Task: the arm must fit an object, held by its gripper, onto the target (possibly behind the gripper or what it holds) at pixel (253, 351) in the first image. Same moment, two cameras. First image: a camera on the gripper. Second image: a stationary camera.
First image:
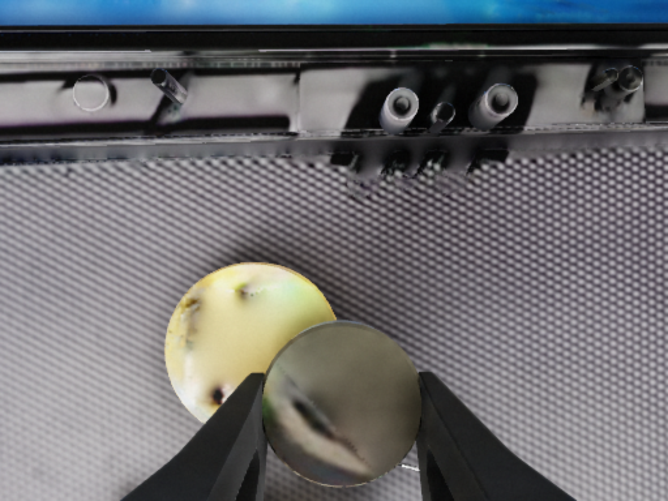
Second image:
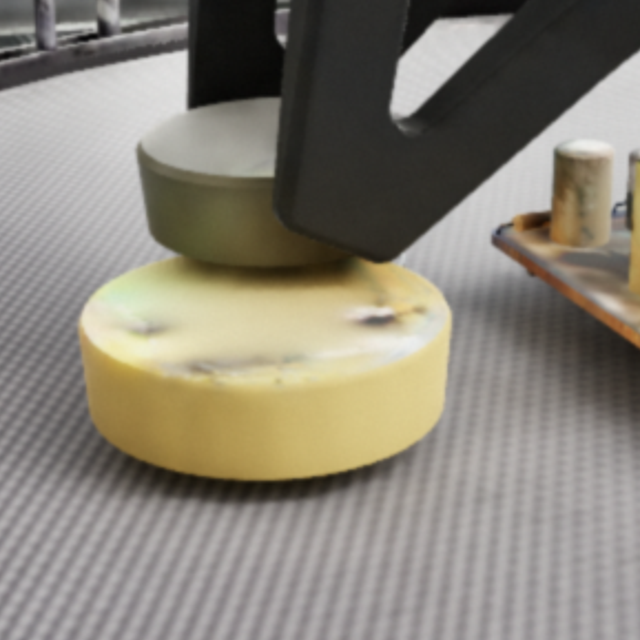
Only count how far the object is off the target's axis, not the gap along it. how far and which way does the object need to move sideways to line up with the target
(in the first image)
19.2 mm left
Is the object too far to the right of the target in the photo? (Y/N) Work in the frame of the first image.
Y
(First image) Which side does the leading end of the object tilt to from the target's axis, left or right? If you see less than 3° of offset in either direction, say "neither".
neither
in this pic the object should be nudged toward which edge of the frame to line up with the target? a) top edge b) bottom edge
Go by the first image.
a
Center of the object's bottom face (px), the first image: (340, 392)
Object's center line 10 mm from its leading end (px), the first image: (341, 406)
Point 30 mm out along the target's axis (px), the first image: (225, 392)
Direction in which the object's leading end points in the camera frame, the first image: [0.00, 0.00, 1.00]
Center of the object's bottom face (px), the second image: (281, 218)
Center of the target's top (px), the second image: (264, 306)
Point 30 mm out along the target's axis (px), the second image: (257, 25)
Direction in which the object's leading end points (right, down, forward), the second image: [0.04, 0.93, 0.37]
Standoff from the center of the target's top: 2.6 mm
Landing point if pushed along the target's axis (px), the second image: (281, 239)
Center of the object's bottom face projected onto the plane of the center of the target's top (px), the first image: (340, 388)
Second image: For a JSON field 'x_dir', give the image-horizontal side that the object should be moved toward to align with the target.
left
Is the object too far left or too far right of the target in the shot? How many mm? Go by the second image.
Right, 2.1 mm
